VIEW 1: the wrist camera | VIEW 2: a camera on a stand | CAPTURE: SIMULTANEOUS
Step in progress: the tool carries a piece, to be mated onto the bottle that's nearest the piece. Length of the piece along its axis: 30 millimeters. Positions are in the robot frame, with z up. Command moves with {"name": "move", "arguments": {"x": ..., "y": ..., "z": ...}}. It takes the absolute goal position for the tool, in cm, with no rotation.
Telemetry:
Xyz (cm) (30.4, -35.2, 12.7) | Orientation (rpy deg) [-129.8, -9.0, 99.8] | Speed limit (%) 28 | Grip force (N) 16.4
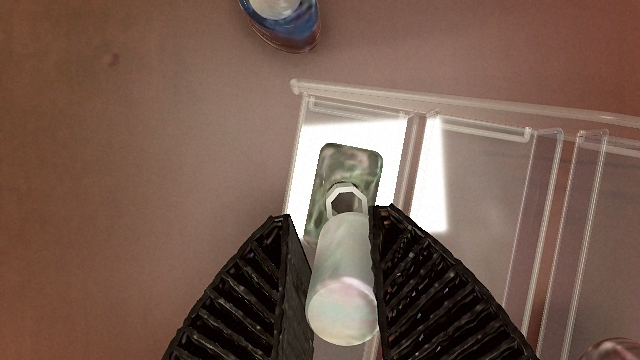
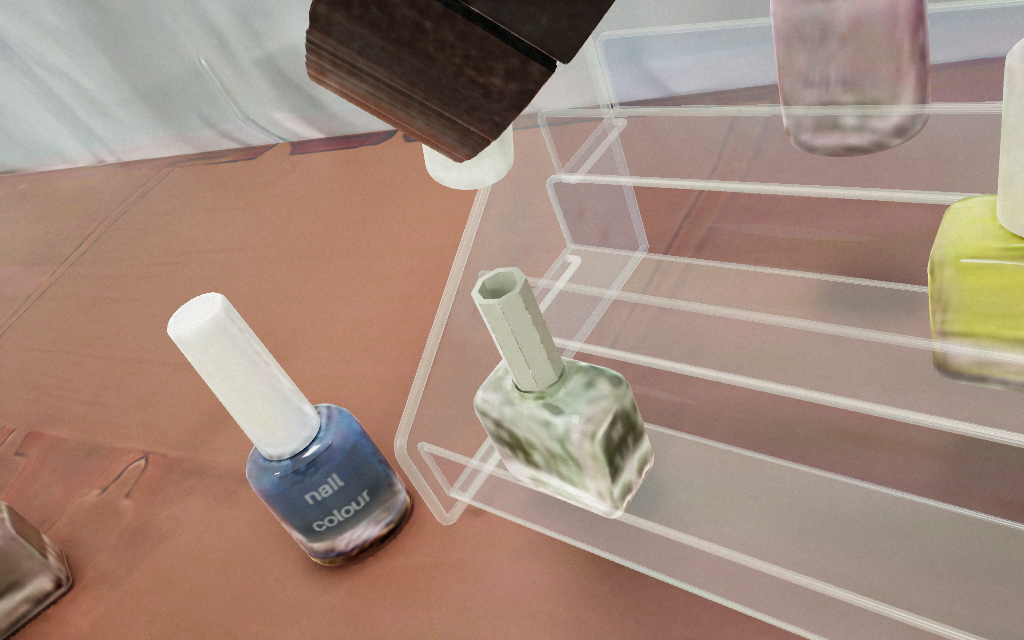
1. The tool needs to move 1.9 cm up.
{"name": "move", "arguments": {"x": 30.4, "y": -35.2, "z": 14.6}}

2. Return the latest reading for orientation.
[-129.8, -9.0, 99.8]
